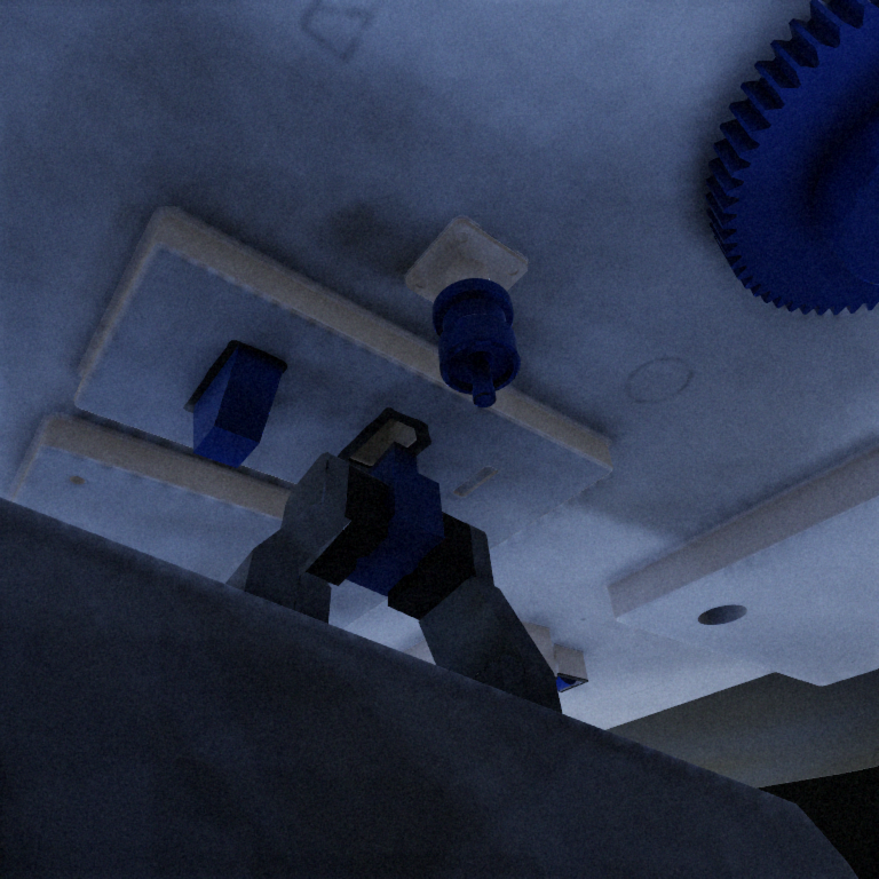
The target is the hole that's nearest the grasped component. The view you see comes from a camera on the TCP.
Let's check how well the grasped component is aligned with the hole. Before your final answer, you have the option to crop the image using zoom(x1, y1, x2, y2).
zoom(250, 390, 530, 670)
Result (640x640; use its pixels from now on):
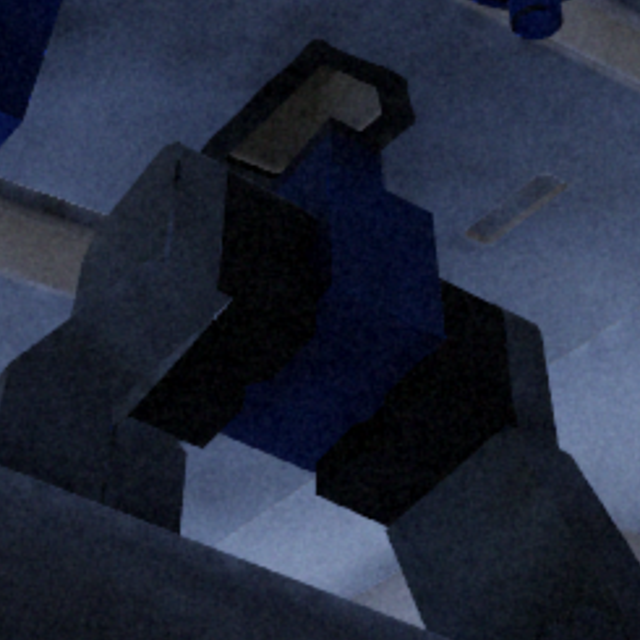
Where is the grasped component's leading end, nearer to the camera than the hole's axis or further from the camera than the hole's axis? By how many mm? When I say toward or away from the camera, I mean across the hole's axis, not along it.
3.5 mm further
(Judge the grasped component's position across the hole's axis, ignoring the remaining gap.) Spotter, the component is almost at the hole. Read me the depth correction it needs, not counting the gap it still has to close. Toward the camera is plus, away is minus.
+3.5 mm
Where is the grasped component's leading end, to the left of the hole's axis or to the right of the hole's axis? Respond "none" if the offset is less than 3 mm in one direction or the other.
none
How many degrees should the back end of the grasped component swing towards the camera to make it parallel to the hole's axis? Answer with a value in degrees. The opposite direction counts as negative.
-13.1
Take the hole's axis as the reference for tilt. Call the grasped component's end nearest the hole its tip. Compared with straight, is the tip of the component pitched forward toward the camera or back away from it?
The tip is pitched back away from the camera.
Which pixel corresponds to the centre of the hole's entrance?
(312, 130)
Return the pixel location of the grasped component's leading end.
(317, 185)
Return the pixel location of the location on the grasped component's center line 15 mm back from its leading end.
(318, 289)
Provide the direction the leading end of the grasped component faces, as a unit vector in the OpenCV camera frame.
[-0.07, -0.61, 0.79]
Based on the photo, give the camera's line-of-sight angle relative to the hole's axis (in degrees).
51.7
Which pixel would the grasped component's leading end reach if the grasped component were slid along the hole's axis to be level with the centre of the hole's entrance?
(316, 151)
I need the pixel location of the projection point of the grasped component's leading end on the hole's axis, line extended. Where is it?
(312, 164)
